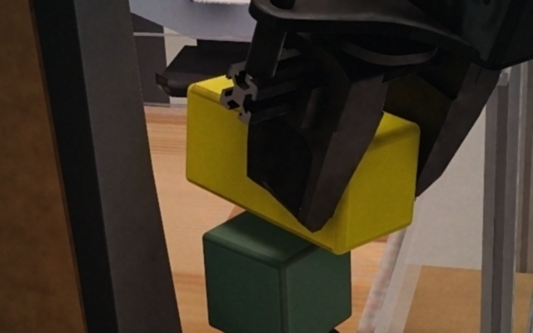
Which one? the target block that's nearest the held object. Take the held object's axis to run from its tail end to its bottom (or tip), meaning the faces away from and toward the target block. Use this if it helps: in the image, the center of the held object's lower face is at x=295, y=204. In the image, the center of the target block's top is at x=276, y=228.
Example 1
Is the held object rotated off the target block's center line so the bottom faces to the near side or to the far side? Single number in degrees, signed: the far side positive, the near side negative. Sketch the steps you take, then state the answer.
If it were straight, the held object would be seen about 63° from end-on
It's seen about 65° from end-on
Its tail end leans 65 - 63 = 2° to the far side, so its bottom points to the near side
So: -2

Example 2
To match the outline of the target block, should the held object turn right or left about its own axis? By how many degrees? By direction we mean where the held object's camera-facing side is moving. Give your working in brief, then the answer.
Across its bottom, its midline runs from x=221, y=169 to x=377, y=242
Matched to the target block, that would run from x=214, y=172 to x=384, y=239
So it's rolled about 5° left
So: Right, 5°

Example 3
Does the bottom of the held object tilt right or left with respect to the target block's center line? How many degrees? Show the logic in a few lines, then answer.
Bottom at x=295, y=204
10 mm back along its center line: x=296, y=170
If it were straight, that would be at x=293, y=170
The difference has a component of 3.1 px right
At about 3.75 px/mm, that's 3.1 / 3.75 = 0.8 mm
Its tail end leans asin(0.8 / 10) = 5° that way, so its bottom points left
So: Left, 5°

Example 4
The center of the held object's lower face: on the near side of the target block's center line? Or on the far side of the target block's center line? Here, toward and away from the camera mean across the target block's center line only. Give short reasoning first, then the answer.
Bottom at x=295, y=204, target block at x=276, y=228
Gap along the axis ≈ 6.1 mm
Pushed straight on, it lands at x=295, y=224
Its miss has a component of 3.1 px to the far side
Scale that way ≈ 1.73 px/mm
Offset = 3.1 / 1.73 = 1.8 mm
So: Far side

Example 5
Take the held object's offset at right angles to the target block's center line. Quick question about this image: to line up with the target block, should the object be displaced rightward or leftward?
It should be displaced leftward.

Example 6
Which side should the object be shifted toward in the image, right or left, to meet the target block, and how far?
Left, 5.4 mm

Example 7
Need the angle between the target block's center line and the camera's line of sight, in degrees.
62°

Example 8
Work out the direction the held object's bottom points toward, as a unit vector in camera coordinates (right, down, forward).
[-0.04, 0.92, 0.39]

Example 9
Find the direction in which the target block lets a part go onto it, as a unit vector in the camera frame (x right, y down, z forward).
[0.05, 0.90, 0.43]

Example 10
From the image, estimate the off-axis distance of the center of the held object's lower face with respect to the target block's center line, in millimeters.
5.7 mm
